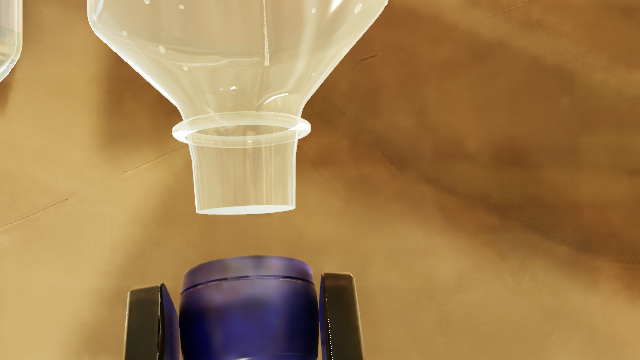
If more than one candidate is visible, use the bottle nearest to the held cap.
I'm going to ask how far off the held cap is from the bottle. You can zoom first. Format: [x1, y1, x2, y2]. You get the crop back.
[140, 120, 380, 360]
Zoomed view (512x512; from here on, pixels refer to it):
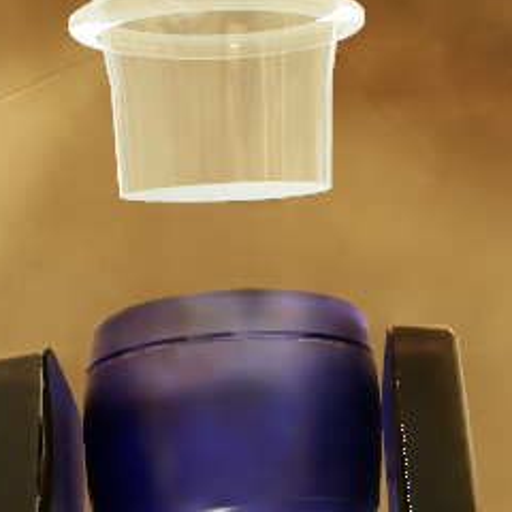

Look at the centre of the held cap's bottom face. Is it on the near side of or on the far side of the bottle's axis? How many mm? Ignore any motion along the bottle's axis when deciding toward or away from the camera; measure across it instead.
Hard to tell from this view: somewhere between 0.0 mm and 13.0 mm to the far side. A closer look or another angle would help.

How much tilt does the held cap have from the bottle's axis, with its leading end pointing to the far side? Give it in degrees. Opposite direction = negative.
16

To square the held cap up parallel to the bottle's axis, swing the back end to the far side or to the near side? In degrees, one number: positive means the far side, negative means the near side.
16

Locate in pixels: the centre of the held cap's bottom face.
x=230, y=326

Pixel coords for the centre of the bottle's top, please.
x=227, y=193

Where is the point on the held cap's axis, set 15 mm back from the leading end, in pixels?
x=236, y=467

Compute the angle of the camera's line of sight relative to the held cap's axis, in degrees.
75°

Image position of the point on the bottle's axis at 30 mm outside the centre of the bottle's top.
x=240, y=477

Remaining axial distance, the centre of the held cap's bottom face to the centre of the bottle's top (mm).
14.3 mm

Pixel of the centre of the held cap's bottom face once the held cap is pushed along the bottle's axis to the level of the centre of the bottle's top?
x=224, y=194

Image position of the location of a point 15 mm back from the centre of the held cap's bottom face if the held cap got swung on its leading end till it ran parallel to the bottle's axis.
x=236, y=468
